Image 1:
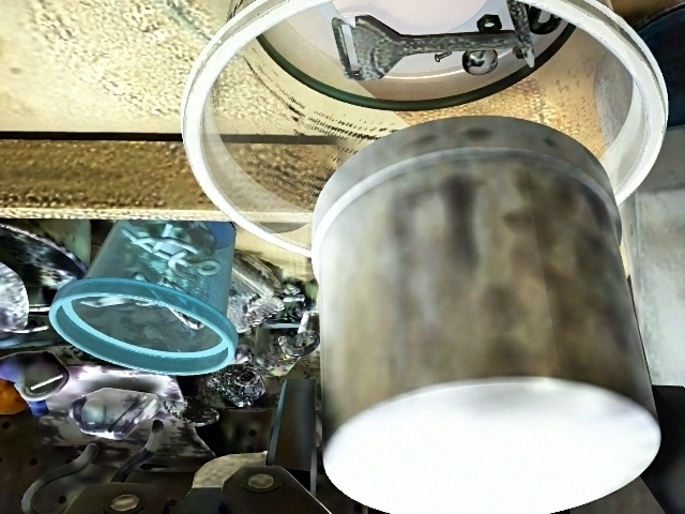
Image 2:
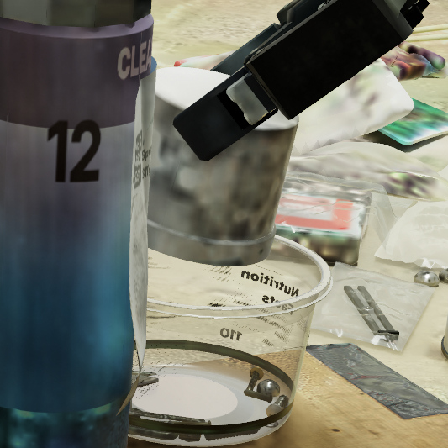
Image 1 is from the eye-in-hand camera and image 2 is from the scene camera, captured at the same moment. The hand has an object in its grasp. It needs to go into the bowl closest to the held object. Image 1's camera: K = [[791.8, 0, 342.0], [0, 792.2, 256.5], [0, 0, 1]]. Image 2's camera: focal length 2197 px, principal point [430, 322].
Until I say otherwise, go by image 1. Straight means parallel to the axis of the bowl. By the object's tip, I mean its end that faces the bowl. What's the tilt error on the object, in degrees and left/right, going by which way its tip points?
3° left

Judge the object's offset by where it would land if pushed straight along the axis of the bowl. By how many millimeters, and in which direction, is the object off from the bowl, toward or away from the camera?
4.0 mm away from the camera

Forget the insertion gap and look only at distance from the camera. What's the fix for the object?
Move it toward the camera.

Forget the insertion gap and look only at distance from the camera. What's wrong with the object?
Too far from the camera.

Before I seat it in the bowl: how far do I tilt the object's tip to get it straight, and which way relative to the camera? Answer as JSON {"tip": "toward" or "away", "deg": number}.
{"tip": "toward", "deg": 9}

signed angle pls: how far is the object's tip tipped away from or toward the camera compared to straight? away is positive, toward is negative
+9°

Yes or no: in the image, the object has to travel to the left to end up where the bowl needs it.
Yes

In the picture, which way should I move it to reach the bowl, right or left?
left

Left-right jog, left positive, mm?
10.3 mm
